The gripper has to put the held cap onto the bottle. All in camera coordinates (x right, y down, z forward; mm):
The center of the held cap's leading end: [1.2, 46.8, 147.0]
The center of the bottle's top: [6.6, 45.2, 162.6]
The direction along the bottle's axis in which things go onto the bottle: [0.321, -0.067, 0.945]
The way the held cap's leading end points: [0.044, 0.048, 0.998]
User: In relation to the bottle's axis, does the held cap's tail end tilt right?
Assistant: yes

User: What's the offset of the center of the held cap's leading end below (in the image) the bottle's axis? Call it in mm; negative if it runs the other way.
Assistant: 0

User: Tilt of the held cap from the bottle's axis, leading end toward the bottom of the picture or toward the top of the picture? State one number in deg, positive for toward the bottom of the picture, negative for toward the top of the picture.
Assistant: 7
